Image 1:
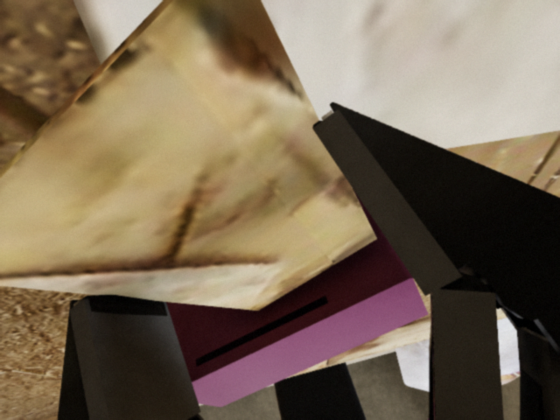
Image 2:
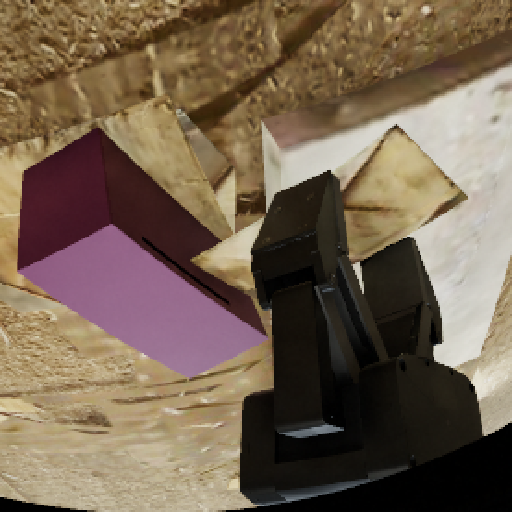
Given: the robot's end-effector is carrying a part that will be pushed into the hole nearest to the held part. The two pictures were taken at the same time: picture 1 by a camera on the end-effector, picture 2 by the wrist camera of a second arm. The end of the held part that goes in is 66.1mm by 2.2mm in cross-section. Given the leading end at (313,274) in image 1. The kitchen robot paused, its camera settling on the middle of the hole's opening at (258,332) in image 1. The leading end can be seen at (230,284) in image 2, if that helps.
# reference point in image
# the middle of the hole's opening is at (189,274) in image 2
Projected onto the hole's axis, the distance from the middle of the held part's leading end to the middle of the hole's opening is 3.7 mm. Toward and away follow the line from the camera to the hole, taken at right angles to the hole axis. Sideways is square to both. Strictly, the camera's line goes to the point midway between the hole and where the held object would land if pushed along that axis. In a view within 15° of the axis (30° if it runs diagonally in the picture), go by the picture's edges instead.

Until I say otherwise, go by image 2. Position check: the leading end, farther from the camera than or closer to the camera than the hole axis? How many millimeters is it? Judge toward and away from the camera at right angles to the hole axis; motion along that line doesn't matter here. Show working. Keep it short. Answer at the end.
Image 2: leading end at (230,284), hole at (189,274)
Image 1: leading end at (313,274), hole at (258,332)
Let g be the gap along the axis, d the offset away from image 2's camera, and s the offset downward in image 2
s ≈ 13.4 mm
In image 2 it looks 13.3 mm out along the axis: 0.95 g + 0.31 d - 0.01 s = 13.3
In image 1 it looks -30.8 mm across the axis (down is positive): -1.0 d + 0.08 s = -30.8
Solving: g = 3.7 mm, d = 31.9 mm
=> 31.9 mm farther
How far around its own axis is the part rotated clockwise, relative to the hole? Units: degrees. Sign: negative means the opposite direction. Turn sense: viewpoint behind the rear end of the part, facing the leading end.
-2
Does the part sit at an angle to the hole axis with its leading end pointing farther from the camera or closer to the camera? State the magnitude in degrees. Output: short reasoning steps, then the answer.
If it were straight, the part would be seen about 75° from end-on
It's seen about 64° from end-on
Its rear end leans 75 - 64 = 11° closer to the camera, so its leading end points farther from the camera
=> 11° farther
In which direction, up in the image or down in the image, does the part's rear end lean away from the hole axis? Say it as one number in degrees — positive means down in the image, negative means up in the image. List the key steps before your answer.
Leading end at (230,284)
50 mm back along its center line: (323,237)
If it were straight, that would be at (321,227)
The difference has a component of 8.9 px down in the image
At about 2.05 px/mm, that's 8.9 / 2.05 = 4.3 mm
Its rear end leans asin(4.3 / 50) = 5° that way, so its leading end points up in the image
=> 5
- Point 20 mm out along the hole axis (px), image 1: (232,319)
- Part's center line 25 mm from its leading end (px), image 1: (287,261)
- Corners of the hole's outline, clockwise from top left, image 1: (195,359), (325,295), (328,302), (196,367)
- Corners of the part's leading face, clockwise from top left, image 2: (190,259), (264,301), (265,304), (190,263)
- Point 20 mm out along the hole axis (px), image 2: (229,252)
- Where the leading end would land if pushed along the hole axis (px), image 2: (223,287)
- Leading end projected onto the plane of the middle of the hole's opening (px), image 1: (317,277)
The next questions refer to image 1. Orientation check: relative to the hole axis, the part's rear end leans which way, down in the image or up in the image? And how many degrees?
10° down
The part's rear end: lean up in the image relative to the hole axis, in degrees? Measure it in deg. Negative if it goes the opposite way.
-10
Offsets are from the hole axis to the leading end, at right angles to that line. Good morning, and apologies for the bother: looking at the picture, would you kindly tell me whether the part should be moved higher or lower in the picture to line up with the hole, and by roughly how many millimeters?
Lower, by 33.4 mm
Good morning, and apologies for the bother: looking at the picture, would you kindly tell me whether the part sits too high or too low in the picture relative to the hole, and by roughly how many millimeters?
Too high, by 33.4 mm
